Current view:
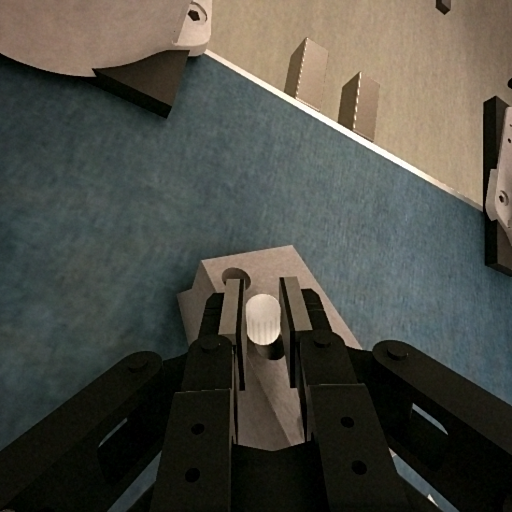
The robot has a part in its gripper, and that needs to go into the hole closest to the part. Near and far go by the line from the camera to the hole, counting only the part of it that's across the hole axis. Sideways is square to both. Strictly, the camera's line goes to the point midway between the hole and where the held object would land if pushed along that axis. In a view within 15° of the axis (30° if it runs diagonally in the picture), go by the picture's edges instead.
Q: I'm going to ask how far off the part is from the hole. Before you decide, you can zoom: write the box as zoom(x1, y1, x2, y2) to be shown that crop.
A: zoom(210, 290, 320, 400)
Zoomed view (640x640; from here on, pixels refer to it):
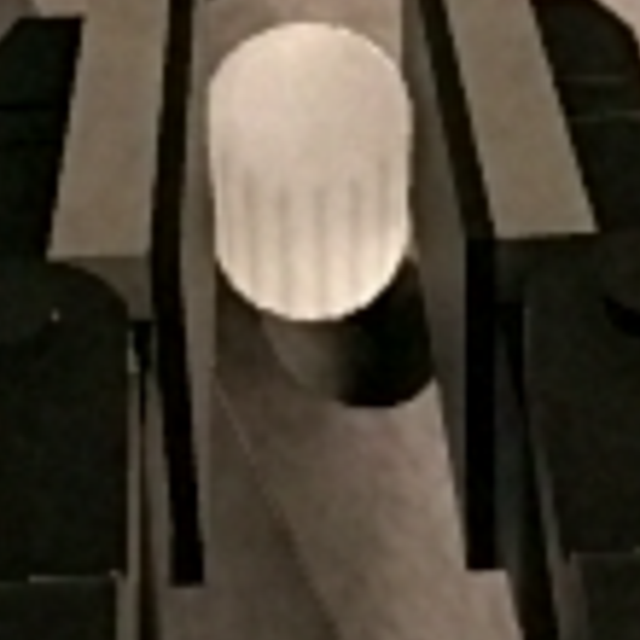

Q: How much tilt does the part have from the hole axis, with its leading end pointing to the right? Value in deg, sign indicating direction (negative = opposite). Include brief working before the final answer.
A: Leading end at x=309, y=242
10 mm back along its center line: x=308, y=166
If it were straight, that would be at x=356, y=168
The difference has a component of 41.0 px to the left
At about 14.71 px/mm, that's 41.0 / 14.71 = 2.8 mm
Its tail end leans asin(2.8 / 10) = 16° that way, so its leading end points to the right
Final answer: 16

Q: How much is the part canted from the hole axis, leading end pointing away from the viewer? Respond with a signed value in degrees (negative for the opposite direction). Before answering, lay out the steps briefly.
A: Leading end at x=309, y=242
10 mm back along its center line: x=308, y=166
If it were straight, that would be at x=356, y=168
The difference has a component of 20.8 px toward the viewer
At about 11.57 px/mm, that's 20.8 / 11.57 = 1.8 mm
Its tail end leans asin(1.8 / 10) = 10° that way, so its leading end points away from the viewer
Final answer: 10

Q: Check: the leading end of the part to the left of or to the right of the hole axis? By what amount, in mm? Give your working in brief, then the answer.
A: Leading end at x=309, y=242, hole at x=354, y=315
Gap along the axis ≈ 4.3 mm
Pushed straight in, it lands at x=291, y=271
Its miss has a component of 77.3 px to the left
Scale that way ≈ 13.84 px/mm
Offset = 77.3 / 13.84 = 5.6 mm
Final answer: 5.6 mm left

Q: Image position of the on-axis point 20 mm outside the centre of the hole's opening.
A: x=456, y=170

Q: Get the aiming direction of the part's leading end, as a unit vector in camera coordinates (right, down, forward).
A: [0.03, 0.67, 0.74]
